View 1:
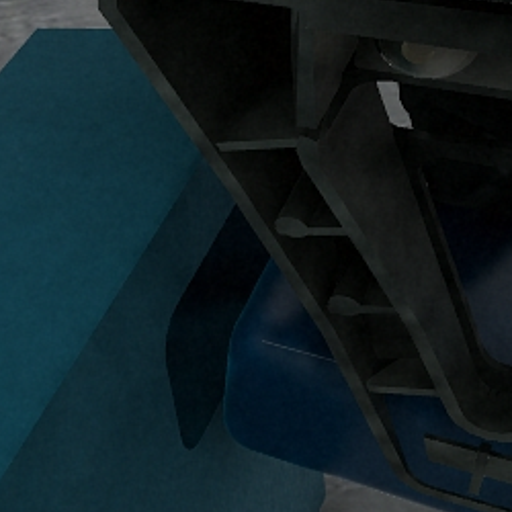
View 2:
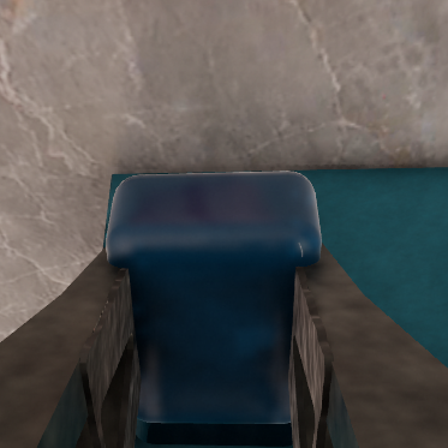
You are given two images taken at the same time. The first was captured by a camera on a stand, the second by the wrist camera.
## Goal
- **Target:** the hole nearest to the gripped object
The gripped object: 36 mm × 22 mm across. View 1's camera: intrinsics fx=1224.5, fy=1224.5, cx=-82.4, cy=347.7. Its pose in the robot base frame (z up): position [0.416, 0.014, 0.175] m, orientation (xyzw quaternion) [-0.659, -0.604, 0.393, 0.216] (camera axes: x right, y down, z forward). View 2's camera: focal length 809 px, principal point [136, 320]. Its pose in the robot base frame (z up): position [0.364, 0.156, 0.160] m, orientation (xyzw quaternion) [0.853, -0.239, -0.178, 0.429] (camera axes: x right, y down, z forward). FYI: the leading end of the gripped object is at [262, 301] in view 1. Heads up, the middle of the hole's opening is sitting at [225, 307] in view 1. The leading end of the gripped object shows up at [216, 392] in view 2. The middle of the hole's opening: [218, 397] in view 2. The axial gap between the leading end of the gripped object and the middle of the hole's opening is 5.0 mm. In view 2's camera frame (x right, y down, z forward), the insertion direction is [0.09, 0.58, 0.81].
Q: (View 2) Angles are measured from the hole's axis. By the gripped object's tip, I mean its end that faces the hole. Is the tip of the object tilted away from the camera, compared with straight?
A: No
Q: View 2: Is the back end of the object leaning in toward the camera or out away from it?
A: away
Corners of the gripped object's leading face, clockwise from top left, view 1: [310, 168], [294, 275], [213, 438], [223, 332]
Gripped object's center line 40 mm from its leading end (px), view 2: [213, 243]
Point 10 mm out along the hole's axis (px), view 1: [301, 317]
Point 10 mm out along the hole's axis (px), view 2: [218, 373]
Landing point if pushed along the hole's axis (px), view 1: [225, 296]
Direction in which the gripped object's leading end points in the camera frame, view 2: [0.08, 0.72, 0.69]
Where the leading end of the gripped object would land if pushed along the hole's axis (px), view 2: [216, 404]
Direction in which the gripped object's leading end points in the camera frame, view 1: [-0.87, -0.28, 0.41]
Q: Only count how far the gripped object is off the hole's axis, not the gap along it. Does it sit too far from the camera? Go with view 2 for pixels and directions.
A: No.
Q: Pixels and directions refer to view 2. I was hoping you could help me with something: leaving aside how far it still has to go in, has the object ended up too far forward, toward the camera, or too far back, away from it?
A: forward
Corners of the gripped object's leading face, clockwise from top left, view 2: [141, 359], [293, 359], [299, 428], [134, 427]
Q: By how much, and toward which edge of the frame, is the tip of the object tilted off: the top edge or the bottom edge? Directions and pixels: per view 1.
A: 8.0° toward the top edge
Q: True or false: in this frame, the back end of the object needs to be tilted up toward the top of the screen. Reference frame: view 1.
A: True
